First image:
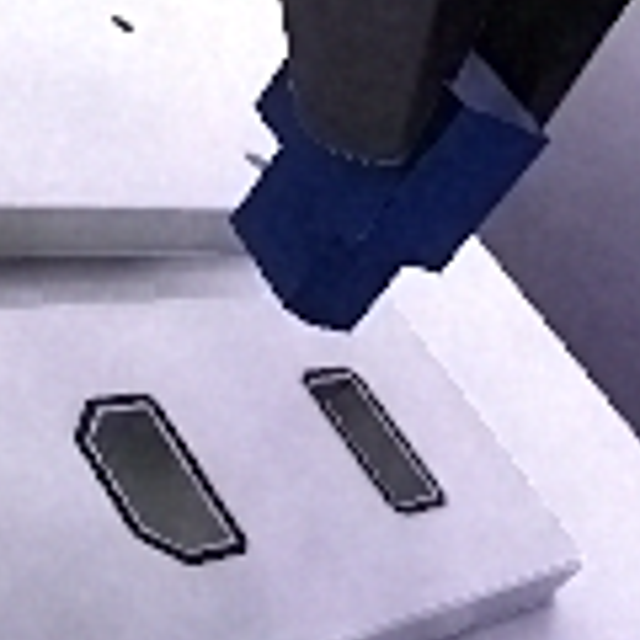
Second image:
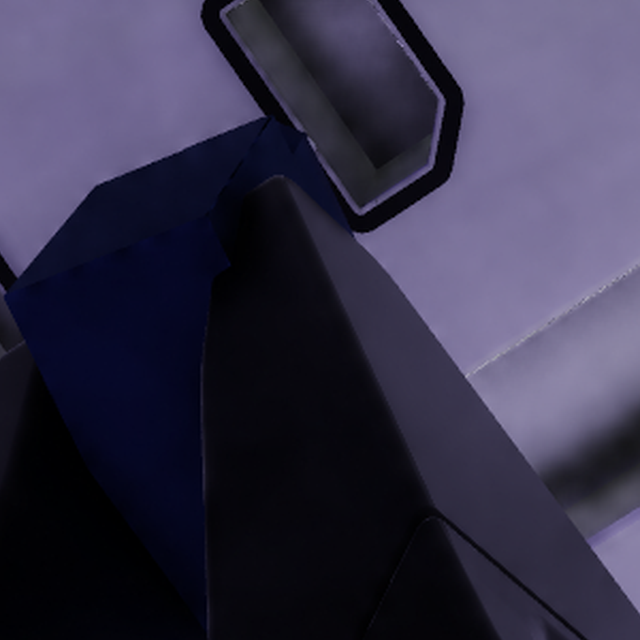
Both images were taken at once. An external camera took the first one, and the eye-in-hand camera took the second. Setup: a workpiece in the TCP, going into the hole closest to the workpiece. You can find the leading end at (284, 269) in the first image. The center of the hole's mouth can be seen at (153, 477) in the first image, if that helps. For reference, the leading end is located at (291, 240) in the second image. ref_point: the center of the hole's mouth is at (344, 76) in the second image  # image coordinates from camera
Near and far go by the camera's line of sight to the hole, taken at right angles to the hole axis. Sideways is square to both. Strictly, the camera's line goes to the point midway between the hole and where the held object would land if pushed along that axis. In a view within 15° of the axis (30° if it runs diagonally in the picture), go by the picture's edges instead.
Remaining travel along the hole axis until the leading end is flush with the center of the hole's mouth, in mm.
27 mm
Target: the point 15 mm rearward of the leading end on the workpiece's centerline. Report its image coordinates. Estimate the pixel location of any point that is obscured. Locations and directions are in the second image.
(239, 341)
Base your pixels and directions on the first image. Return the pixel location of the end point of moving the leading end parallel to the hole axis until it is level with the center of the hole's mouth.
(155, 444)
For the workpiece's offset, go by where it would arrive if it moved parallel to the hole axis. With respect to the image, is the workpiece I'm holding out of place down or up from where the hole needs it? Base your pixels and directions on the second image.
down
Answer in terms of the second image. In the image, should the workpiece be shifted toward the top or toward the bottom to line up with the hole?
Toward the top
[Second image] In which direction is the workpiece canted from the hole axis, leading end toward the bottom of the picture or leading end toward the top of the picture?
Up
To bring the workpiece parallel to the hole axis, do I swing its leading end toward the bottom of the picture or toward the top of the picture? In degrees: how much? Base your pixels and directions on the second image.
6° down
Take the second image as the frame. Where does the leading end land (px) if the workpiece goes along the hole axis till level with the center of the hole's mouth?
(344, 140)
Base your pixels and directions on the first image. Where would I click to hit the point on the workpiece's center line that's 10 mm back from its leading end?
(343, 191)
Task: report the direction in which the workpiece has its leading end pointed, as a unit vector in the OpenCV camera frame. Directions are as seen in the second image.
[0.15, -0.17, 0.97]
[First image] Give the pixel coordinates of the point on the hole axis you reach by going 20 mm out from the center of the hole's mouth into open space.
(249, 351)
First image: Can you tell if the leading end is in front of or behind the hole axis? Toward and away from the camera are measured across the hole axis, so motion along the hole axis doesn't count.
Behind
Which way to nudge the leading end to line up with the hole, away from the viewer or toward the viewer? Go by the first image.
Toward
